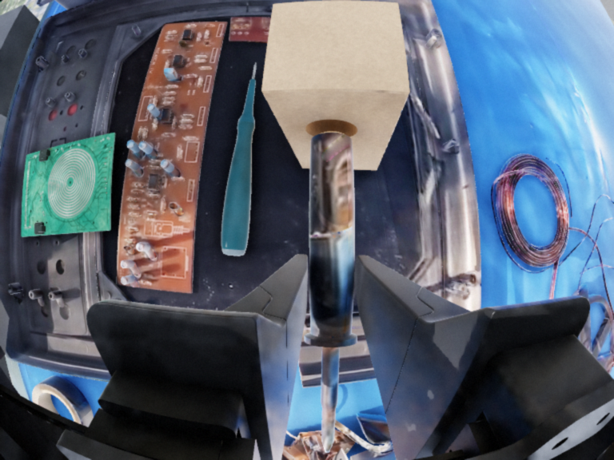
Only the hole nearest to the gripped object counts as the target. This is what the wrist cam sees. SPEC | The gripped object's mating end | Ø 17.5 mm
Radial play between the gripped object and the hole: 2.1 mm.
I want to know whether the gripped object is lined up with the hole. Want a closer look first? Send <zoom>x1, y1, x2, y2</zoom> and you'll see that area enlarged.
<zoom>220, 100, 460, 340</zoom>
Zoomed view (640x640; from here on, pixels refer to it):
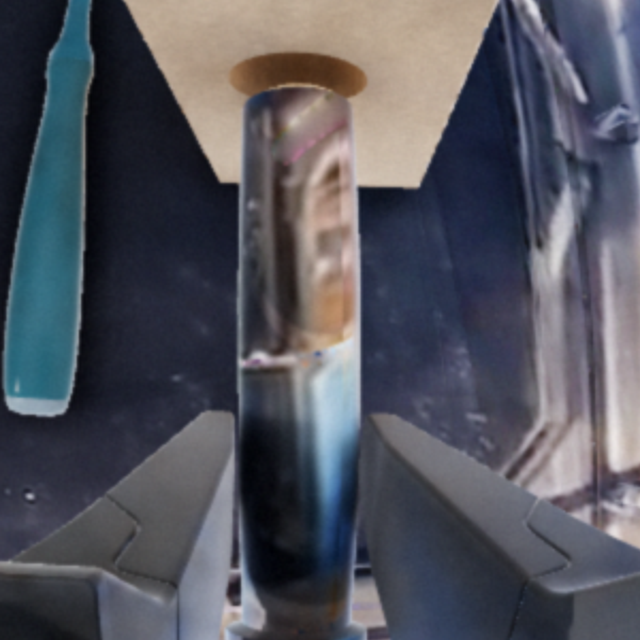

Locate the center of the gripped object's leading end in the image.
(297, 103)

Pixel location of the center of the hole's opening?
(297, 80)

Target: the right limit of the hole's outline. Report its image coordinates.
(367, 83)

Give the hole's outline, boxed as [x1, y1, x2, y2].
[227, 52, 367, 104]

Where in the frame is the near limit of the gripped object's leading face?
(297, 77)

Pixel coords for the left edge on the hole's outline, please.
(227, 79)

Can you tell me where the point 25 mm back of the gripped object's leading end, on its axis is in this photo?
(299, 257)

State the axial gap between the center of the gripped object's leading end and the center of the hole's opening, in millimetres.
3.6

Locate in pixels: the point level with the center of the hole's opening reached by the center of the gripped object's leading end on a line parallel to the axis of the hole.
(297, 82)

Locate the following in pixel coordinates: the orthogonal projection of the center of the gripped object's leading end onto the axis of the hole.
(297, 101)

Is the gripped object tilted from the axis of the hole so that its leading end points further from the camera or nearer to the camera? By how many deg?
6.0° further

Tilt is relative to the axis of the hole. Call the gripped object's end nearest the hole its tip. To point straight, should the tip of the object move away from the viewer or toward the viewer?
toward
